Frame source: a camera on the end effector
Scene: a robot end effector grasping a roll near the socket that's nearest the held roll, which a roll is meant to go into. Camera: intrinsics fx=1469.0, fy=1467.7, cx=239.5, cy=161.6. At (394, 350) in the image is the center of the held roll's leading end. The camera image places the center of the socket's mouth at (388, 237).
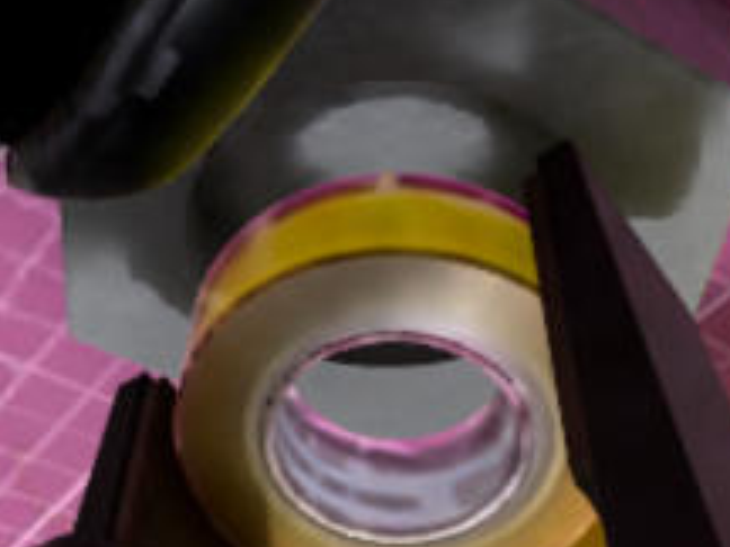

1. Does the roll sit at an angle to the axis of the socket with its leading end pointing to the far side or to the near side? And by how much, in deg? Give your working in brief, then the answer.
If it were straight, the roll would be seen about 51° from end-on
It's seen about 35° from end-on
Its back end leans 51 - 35 = 16° to the near side, so its leading end points to the far side
Final answer: 16° to the far side
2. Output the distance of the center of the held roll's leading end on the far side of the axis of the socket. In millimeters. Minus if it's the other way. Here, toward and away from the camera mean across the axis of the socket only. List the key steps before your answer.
Leading end at (394, 350), socket at (388, 237)
Gap along the axis ≈ 13.7 mm
Pushed straight in, it lands at (391, 258)
Its miss has a component of 21.2 px to the far side
Scale that way ≈ 5.92 px/mm
Offset = 21.2 / 5.92 = 3.6 mm
Final answer: +3.6
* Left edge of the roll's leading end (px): (192, 352)
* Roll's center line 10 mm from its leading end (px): (395, 406)
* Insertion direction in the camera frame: [0.05, -0.69, 0.72]
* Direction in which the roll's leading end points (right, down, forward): [0.09, -0.47, 0.88]
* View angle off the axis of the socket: 46°
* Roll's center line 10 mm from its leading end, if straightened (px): (397, 424)
